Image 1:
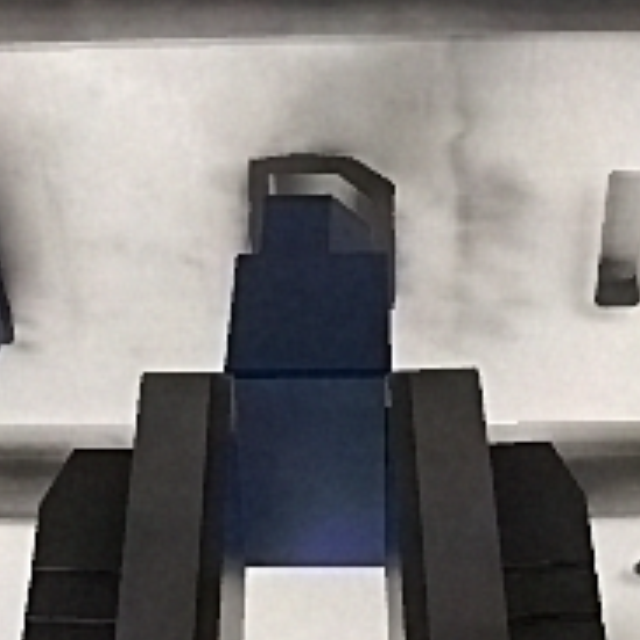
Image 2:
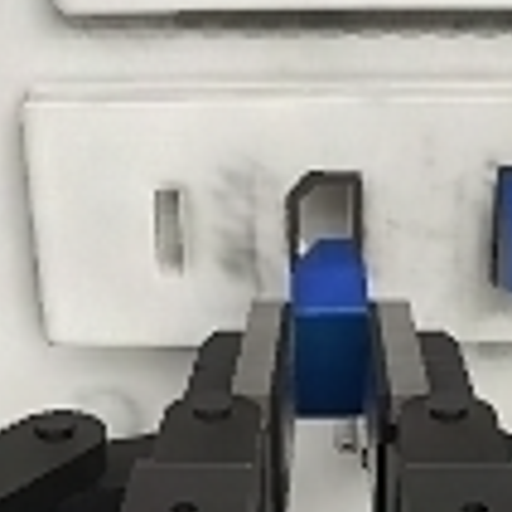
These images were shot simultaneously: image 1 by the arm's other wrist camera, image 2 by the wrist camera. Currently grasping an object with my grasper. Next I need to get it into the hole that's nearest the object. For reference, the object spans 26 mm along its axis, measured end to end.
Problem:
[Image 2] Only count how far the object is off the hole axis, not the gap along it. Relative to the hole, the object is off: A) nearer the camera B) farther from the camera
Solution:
B
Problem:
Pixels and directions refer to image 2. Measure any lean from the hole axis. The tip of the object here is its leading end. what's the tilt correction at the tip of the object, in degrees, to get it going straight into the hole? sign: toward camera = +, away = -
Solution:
-5°
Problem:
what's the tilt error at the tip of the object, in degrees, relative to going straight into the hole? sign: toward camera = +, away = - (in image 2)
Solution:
+5°
